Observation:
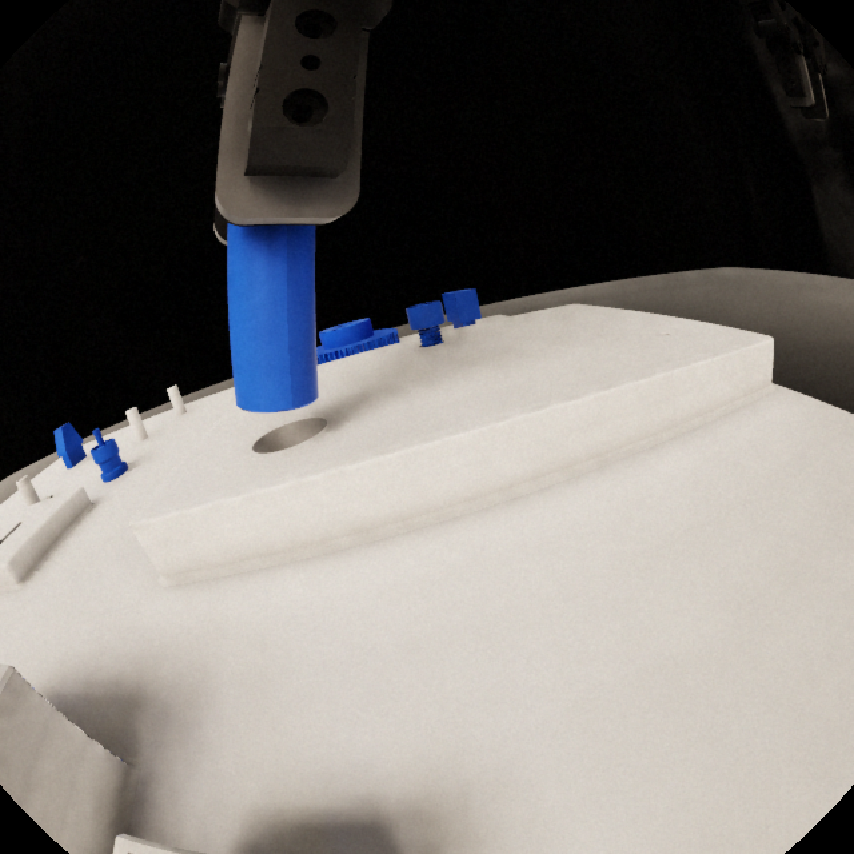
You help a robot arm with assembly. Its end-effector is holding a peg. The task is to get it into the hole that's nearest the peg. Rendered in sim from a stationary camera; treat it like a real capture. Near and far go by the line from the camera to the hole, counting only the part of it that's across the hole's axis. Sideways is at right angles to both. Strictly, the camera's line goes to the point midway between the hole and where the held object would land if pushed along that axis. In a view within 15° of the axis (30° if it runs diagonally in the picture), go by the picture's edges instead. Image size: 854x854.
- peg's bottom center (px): [277, 401]
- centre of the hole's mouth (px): [289, 433]
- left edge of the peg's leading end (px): [236, 406]
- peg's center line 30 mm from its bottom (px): [271, 240]
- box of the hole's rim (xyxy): [252, 417, 326, 452]
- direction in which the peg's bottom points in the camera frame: [-0.02, 0.94, 0.33]
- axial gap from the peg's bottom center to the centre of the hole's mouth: 8.5 mm
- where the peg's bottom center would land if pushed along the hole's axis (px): [291, 441]

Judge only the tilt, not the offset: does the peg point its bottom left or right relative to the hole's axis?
left

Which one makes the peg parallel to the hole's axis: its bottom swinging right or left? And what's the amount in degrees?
right, 14°

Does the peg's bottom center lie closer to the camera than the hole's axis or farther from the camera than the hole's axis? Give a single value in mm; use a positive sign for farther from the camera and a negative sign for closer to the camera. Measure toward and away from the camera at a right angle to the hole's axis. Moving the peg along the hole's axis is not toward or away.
-5.6

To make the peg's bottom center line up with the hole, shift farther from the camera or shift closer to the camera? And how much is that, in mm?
farther, 5.6 mm
